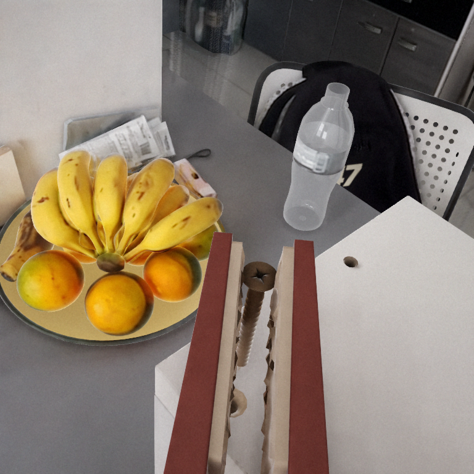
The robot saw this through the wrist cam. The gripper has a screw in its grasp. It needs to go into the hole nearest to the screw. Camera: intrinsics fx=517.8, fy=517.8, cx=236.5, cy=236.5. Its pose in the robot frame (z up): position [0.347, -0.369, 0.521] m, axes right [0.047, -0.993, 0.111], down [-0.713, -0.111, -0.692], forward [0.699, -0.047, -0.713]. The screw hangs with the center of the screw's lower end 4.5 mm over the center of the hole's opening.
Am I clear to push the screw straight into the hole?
No. Move the screw 6.2 mm to the near side. Then slide it straight in.

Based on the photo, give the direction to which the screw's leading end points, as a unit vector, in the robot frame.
[0.00, 0.00, -1.00]

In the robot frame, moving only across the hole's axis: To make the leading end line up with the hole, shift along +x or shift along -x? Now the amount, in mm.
6.1 mm -x

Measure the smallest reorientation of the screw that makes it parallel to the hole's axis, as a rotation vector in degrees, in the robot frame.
[0, 0, 0]

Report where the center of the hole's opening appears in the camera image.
(231, 402)

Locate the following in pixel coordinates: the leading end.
(238, 370)

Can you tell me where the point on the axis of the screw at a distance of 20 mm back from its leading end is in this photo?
(248, 323)

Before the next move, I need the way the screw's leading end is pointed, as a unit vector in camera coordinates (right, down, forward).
[-0.11, 0.69, 0.72]

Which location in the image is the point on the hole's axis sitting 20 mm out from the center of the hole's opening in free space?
(241, 359)

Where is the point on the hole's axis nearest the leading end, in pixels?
(233, 393)

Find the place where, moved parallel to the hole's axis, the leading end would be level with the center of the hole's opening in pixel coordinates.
(236, 379)
